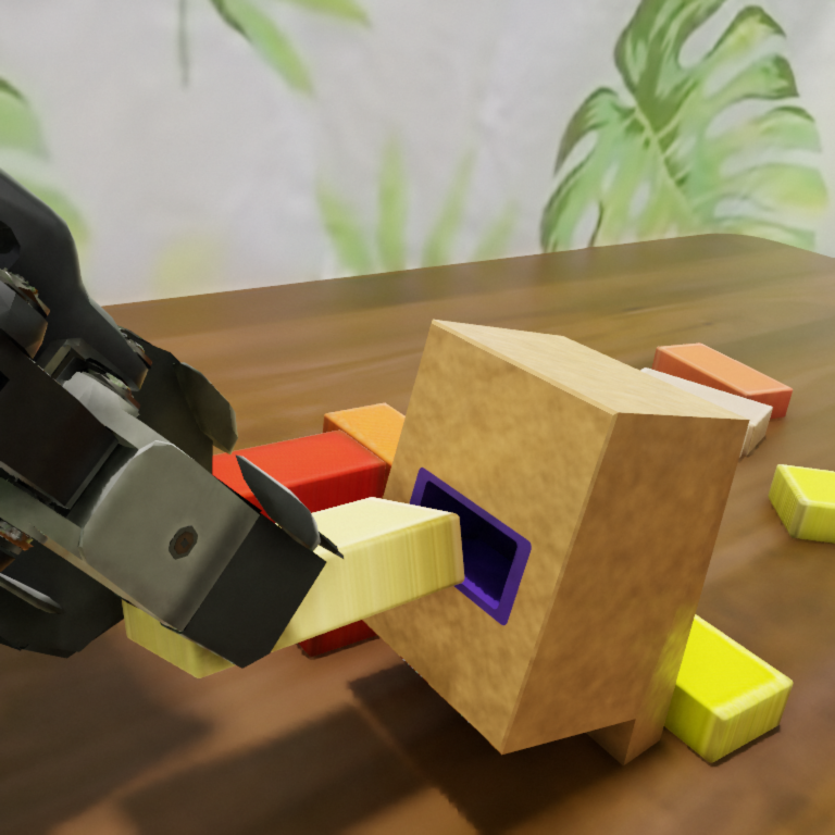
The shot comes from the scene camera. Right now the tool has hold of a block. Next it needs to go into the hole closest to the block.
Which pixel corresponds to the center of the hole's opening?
(460, 542)
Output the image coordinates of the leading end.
(417, 536)
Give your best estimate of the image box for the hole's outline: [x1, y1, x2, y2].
[409, 479, 518, 611]
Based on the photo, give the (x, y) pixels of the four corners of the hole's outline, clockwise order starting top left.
(427, 479), (518, 543), (496, 611), (409, 541)
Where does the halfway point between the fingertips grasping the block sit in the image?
(237, 580)
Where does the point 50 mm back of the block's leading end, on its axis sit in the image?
(204, 603)
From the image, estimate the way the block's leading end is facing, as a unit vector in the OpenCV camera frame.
[0.77, -0.16, 0.62]
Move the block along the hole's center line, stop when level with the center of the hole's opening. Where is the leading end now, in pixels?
(438, 535)
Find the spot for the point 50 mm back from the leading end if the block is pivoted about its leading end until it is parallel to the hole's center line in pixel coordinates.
(203, 550)
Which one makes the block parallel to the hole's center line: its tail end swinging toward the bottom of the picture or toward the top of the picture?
up
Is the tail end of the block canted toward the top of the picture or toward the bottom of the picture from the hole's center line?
down
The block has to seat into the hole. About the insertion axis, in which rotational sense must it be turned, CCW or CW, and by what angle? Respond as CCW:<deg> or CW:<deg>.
CW:19
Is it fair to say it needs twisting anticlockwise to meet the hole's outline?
No
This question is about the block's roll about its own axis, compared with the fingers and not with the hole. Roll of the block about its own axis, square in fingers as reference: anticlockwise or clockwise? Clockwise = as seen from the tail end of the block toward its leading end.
anticlockwise
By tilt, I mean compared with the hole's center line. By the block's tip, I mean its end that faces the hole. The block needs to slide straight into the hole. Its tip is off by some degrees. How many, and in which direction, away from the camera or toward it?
3 degrees, toward the camera.
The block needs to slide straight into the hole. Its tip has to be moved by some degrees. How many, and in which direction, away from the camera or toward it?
3 degrees, away from the camera.
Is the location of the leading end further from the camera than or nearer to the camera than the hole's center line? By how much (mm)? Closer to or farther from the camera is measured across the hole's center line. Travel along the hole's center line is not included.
further, 6.9 mm
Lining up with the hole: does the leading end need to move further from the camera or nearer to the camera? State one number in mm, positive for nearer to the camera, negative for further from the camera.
6.9
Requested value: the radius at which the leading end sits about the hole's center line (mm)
7.1 mm
